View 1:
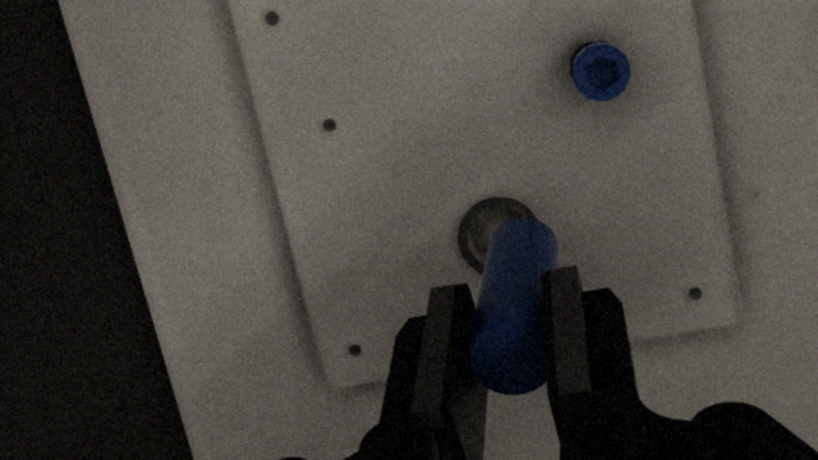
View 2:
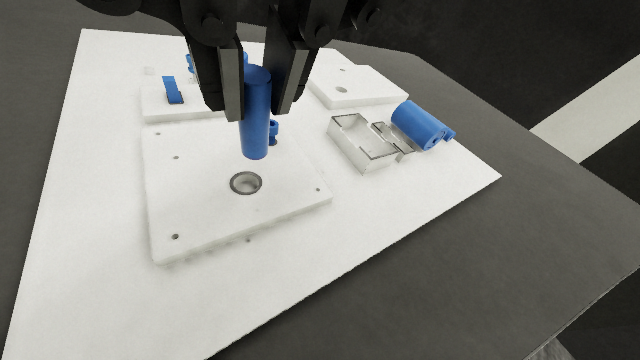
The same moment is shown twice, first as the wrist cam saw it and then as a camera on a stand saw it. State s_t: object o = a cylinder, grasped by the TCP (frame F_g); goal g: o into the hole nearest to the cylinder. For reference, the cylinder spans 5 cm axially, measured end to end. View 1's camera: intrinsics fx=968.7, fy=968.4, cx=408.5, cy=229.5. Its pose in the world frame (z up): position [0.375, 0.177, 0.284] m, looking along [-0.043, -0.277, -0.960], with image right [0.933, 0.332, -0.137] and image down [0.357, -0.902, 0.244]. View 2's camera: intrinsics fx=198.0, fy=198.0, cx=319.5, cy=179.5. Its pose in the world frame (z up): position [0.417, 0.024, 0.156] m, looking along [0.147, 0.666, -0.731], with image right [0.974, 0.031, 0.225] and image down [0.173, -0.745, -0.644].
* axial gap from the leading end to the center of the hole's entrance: 25.5 mm
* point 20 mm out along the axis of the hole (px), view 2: (244, 162)
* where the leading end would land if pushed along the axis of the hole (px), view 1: (526, 222)
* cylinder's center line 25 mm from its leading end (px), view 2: (254, 119)
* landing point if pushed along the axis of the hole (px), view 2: (255, 177)
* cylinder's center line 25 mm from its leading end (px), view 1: (519, 296)

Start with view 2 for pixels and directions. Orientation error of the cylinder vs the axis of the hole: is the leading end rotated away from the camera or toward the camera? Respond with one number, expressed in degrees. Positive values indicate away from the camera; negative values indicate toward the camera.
8
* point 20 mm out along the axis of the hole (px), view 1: (495, 259)
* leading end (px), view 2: (254, 150)
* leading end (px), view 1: (523, 248)
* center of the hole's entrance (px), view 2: (246, 182)
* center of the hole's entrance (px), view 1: (499, 238)

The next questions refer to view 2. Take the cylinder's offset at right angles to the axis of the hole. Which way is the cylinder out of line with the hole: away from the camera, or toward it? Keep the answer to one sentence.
It is out of line away from the camera.

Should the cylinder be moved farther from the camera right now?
No

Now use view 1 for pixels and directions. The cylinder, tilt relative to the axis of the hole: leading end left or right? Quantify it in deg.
0°

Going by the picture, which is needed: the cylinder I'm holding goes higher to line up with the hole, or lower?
lower

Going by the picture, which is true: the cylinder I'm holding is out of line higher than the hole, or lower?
higher

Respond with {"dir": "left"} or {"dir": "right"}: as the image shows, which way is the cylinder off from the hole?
{"dir": "right"}
